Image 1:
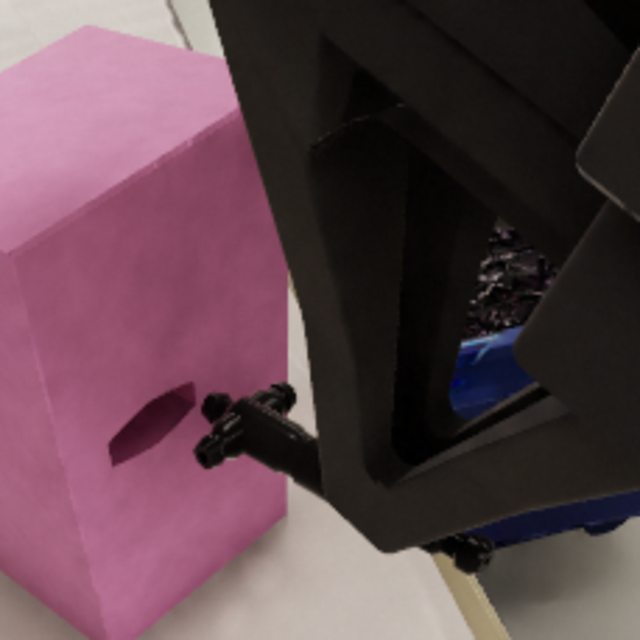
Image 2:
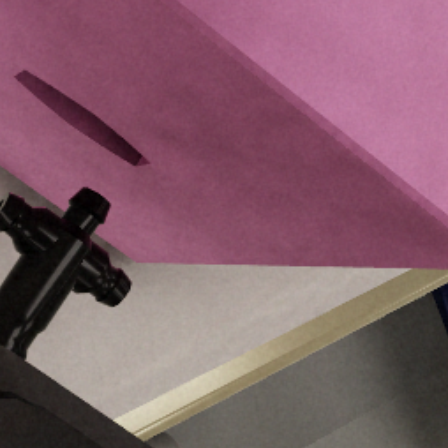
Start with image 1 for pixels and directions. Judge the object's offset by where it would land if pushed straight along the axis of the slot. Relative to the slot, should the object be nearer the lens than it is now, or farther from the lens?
Nearer
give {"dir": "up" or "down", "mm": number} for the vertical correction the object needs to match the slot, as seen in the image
{"dir": "down", "mm": 7.4}
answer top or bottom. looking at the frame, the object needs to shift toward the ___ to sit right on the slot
bottom
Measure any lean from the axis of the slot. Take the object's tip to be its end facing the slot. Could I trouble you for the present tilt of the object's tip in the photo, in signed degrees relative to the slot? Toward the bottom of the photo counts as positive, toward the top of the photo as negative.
-2°
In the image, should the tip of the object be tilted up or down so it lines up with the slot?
down
